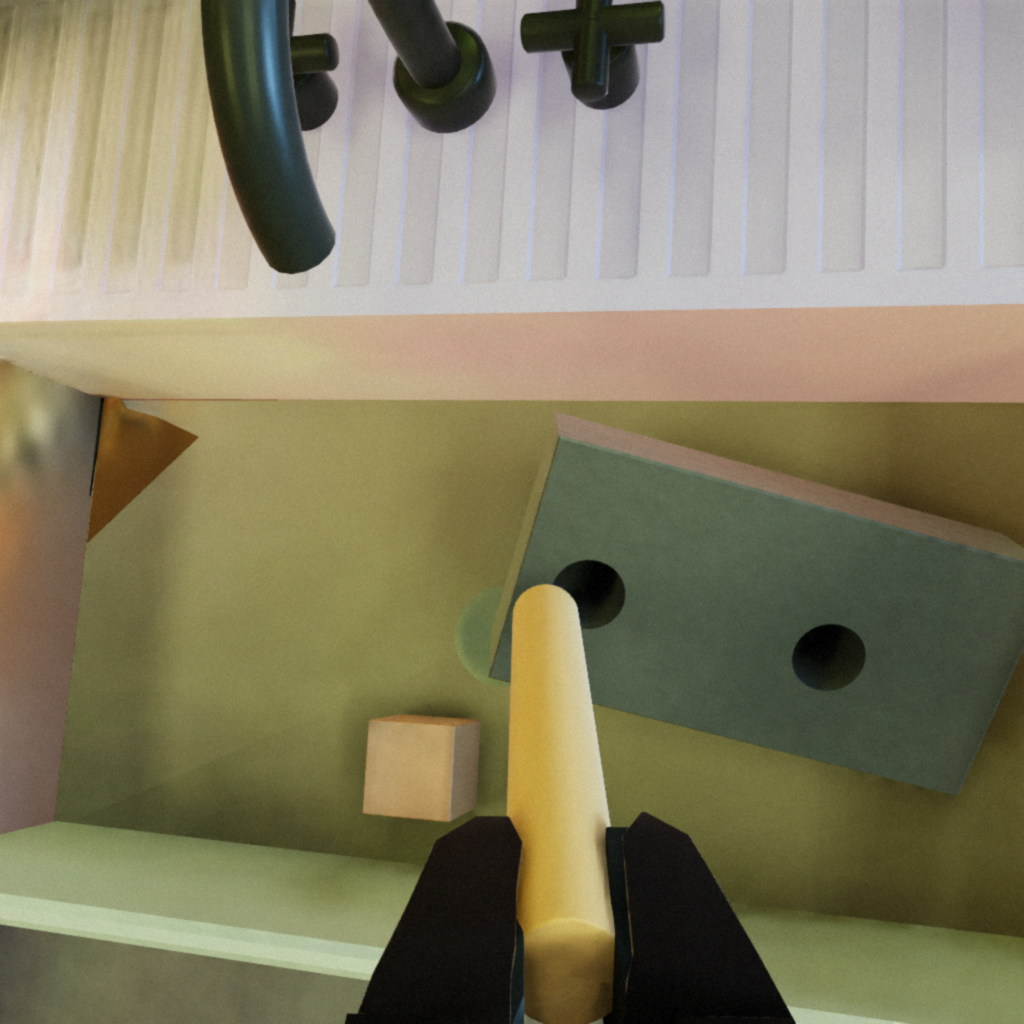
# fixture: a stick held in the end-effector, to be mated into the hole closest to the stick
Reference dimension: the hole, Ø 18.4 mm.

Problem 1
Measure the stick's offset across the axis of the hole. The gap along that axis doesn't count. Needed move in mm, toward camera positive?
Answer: -3.4 mm
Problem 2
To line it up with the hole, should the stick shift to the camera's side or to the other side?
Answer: the other side
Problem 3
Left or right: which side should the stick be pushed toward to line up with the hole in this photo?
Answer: right
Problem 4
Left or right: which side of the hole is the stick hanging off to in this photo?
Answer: left
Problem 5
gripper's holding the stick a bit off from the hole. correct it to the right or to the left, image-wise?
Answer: to the right
